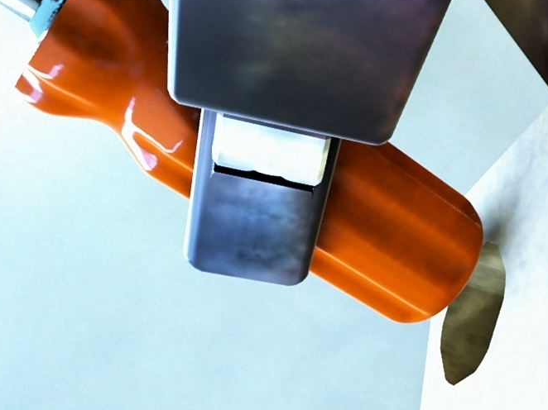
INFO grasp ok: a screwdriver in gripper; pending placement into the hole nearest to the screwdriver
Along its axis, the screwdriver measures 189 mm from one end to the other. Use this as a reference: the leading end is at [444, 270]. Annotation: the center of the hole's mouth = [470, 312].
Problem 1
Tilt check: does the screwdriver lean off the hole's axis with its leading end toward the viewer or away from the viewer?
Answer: Away
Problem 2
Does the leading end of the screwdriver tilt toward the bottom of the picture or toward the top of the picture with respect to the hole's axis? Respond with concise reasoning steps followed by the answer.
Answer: Leading end at [444, 270]
50 mm back along its center line: [241, 137]
If it were straight, that would be at [206, 200]
The difference has a component of 67.5 px toward the top of the picture
At about 5.38 px/mm, that's 67.5 / 5.38 = 12.5 mm
Its tail end leans asin(12.5 / 50) = 14° that way, so its leading end points toward the bottom of the picture
So: Down
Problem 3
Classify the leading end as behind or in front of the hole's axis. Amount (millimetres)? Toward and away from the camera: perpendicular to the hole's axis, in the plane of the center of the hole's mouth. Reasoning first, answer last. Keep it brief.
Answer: Leading end at [444, 270], hole at [470, 312]
Gap along the axis ≈ 6.1 mm
Pushed straight in, it lands at [470, 277]
Its miss has a component of 9.7 px away from the viewer
Scale that way ≈ 1.71 px/mm
Offset = 9.7 / 1.71 = 5.7 mm
So: Behind, 5.7 mm
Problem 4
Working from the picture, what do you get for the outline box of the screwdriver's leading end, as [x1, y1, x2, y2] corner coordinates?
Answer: [403, 216, 488, 325]
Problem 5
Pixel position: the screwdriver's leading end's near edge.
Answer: [475, 281]
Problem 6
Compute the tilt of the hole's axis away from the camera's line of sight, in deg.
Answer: 69°
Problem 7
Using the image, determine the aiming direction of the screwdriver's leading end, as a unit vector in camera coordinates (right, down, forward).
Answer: [0.75, 0.47, 0.47]
